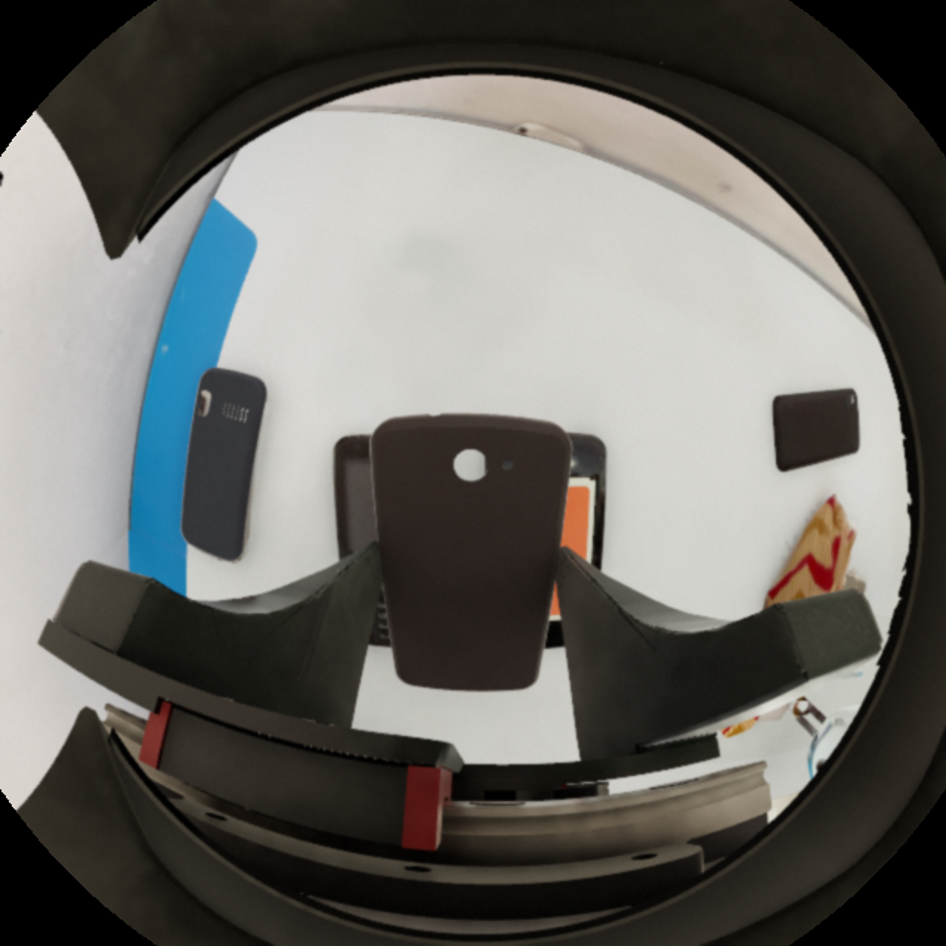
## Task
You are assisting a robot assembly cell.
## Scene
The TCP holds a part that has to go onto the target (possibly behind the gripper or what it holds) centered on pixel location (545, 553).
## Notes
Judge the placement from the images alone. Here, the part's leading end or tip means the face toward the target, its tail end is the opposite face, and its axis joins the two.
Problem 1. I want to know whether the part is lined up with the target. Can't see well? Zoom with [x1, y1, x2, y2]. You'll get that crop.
[350, 350, 850, 850]
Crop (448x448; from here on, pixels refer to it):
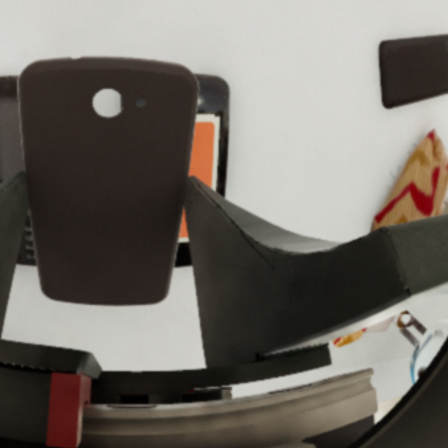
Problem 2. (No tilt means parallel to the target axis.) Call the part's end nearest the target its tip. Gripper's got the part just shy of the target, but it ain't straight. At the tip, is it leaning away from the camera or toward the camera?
Toward
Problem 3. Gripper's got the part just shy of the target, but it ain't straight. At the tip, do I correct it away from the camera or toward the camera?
Away
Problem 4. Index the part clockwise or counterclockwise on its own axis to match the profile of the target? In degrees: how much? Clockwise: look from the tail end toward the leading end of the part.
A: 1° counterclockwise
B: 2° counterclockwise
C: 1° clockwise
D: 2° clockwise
B
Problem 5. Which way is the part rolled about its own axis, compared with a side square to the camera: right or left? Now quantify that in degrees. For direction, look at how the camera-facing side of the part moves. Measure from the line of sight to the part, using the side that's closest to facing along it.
Left, 2°
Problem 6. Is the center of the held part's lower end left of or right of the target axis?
Left
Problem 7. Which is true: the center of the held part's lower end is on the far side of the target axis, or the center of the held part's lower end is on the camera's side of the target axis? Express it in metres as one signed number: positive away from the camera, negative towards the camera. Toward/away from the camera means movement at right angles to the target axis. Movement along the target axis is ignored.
-0.0207
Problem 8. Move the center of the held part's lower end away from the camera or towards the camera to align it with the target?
Away
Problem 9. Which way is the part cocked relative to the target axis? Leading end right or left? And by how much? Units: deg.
Right, 4°
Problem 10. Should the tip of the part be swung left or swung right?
It should be swung left.
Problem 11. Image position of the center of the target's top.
x=175, y=182
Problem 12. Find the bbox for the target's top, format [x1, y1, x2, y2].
[130, 111, 220, 245]
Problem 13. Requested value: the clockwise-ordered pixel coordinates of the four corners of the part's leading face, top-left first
x=18, y=55, x=199, y=59, x=166, y=299, x=43, y=295
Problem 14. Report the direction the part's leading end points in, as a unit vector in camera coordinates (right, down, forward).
[0.03, -0.35, 0.94]
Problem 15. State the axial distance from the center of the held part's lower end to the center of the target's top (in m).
0.0607 m
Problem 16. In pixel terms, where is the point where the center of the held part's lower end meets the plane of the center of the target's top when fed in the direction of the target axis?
x=108, y=166
